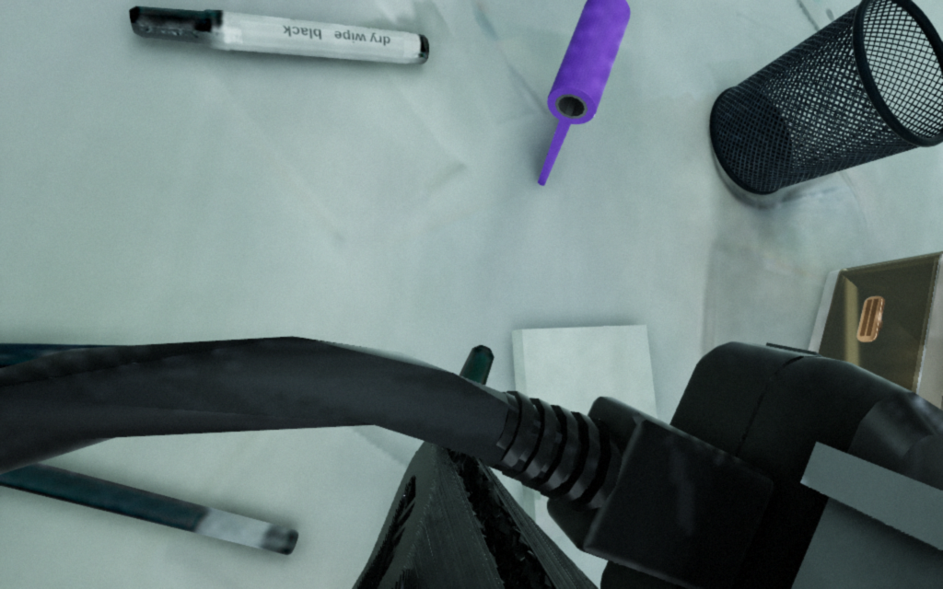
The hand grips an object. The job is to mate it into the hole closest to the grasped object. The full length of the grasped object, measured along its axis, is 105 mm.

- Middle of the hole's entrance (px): (571, 106)
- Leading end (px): (485, 347)
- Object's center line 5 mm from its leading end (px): (479, 360)
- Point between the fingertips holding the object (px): (442, 451)
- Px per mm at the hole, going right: 2.4
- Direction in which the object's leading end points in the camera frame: [0.36, -0.88, 0.30]
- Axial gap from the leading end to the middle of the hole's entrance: 110.4 mm
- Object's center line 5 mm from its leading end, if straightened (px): (480, 361)
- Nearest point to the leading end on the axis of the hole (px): (479, 348)
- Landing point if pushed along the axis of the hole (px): (578, 98)

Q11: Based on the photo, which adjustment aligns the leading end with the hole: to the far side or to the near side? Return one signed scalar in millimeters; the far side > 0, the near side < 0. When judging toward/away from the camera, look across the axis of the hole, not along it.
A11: 6.1

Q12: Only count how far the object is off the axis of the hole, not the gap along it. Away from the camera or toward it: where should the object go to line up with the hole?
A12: Away from it
